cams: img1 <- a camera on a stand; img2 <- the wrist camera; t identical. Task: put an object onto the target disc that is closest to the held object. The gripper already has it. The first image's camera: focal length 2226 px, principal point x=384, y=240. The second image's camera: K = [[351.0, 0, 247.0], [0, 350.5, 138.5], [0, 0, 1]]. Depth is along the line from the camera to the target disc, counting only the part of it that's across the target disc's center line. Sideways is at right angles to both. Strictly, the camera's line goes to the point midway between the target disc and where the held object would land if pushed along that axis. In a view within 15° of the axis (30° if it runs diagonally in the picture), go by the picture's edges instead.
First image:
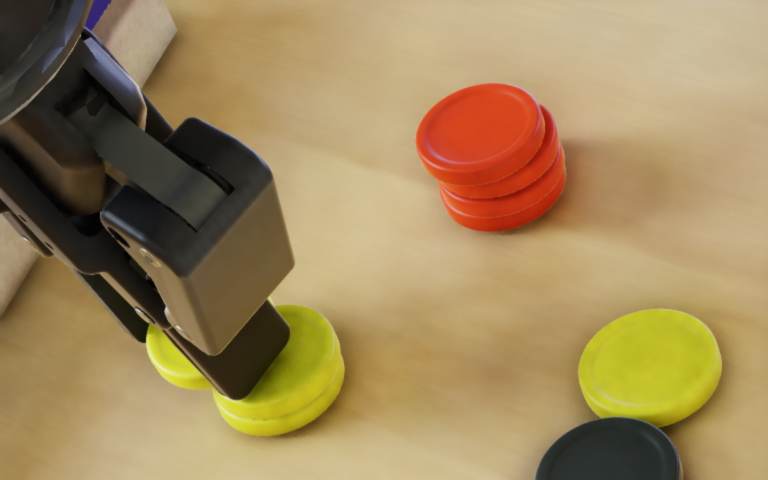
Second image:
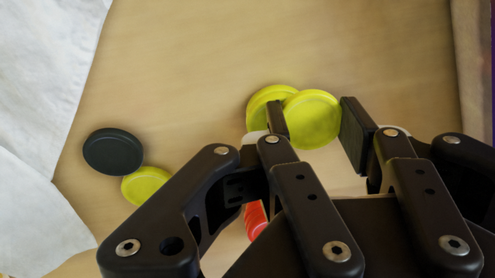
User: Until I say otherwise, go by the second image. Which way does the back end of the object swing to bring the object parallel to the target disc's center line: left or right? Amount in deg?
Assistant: 0.4° right
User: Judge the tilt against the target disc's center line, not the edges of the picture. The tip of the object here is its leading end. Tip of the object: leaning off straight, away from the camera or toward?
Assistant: Away
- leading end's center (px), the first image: x=215, y=336
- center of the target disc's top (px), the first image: x=269, y=352
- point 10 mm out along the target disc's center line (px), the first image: x=256, y=324
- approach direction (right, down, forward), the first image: [0.29, 0.69, 0.67]
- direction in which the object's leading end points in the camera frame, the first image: [0.33, 0.61, 0.72]
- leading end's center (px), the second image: x=308, y=117
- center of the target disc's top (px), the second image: x=278, y=124
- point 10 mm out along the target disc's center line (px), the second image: x=281, y=137
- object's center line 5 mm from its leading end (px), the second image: x=310, y=123
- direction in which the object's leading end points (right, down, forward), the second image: [-0.02, -0.55, 0.84]
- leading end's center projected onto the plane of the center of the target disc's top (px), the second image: x=308, y=115
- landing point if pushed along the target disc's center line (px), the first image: x=218, y=340
